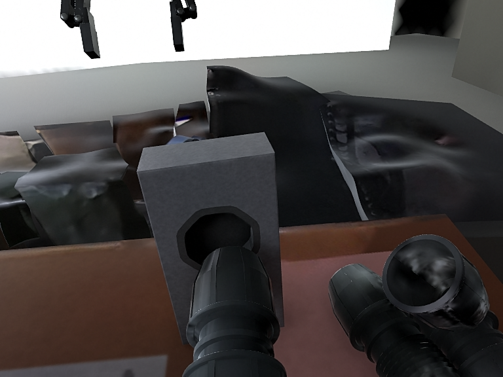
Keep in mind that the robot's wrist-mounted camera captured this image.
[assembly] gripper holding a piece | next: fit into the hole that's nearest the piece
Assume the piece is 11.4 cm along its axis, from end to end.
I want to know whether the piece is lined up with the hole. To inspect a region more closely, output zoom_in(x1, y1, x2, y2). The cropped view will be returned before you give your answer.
zoom_in(90, 127, 340, 377)
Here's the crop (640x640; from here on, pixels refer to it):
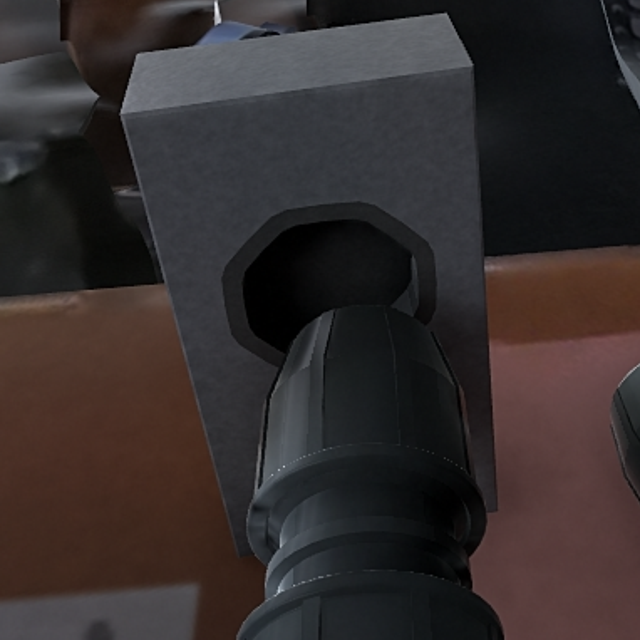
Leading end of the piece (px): [364, 354]
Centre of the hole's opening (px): [332, 294]
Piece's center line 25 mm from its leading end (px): [366, 442]
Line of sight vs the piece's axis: 47.0°
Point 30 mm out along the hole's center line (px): [342, 381]
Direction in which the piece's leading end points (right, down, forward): [-0.06, -0.58, 0.82]
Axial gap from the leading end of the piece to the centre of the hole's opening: 9.5 mm
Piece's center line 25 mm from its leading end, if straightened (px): [376, 432]
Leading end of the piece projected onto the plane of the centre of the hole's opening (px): [360, 328]
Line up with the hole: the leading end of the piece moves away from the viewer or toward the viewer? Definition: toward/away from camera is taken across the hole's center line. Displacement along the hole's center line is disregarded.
Toward
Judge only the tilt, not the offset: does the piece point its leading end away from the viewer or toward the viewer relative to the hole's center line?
Toward
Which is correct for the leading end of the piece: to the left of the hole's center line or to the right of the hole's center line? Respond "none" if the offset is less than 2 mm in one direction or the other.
Right
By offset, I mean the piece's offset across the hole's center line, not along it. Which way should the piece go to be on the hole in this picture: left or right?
left
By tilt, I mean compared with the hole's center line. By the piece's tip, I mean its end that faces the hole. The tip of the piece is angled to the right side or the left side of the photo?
It is angled to the right side.
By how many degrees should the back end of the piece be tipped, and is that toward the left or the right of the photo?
5.3°, toward the right.
